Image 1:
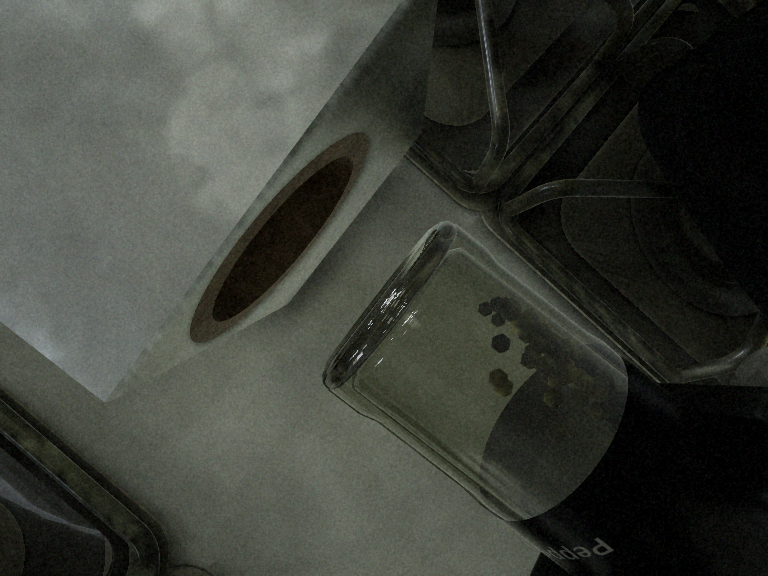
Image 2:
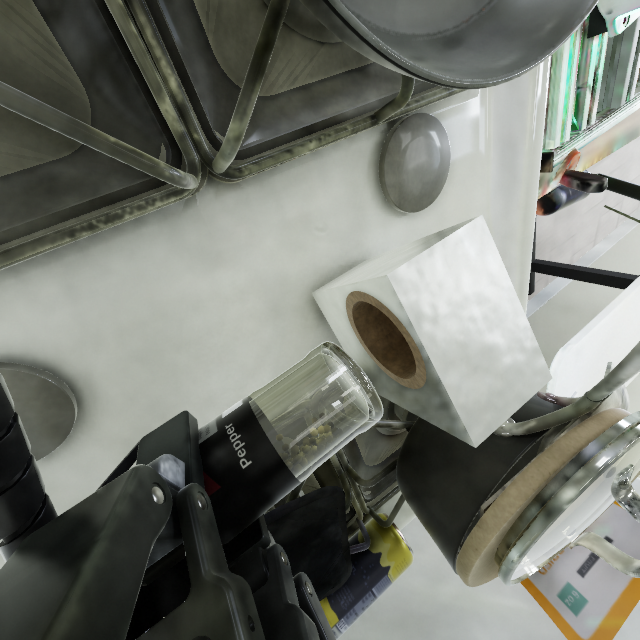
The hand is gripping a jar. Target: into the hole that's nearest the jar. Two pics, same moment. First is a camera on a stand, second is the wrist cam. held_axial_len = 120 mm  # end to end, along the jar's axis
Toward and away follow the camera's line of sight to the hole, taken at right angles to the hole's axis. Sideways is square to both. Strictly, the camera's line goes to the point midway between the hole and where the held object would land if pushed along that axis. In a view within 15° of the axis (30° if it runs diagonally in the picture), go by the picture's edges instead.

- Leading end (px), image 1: (378, 295)
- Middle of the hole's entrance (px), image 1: (288, 241)
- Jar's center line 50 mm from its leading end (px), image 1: (563, 438)
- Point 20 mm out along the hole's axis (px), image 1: (357, 296)
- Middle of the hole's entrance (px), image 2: (380, 340)
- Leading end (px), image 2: (354, 376)
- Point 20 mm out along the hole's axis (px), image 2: (349, 362)
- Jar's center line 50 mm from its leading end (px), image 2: (263, 444)
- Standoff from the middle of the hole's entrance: 23 mm
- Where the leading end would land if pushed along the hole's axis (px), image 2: (392, 349)
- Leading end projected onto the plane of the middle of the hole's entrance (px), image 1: (291, 225)
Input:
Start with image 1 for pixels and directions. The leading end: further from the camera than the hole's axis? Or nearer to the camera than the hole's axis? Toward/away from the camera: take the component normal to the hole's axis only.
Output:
Nearer
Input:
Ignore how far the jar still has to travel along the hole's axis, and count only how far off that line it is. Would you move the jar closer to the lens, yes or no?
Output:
No
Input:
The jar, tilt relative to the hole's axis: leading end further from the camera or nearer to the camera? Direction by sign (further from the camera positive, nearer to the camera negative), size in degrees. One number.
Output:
0
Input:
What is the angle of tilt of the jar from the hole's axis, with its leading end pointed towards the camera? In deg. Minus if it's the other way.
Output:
0
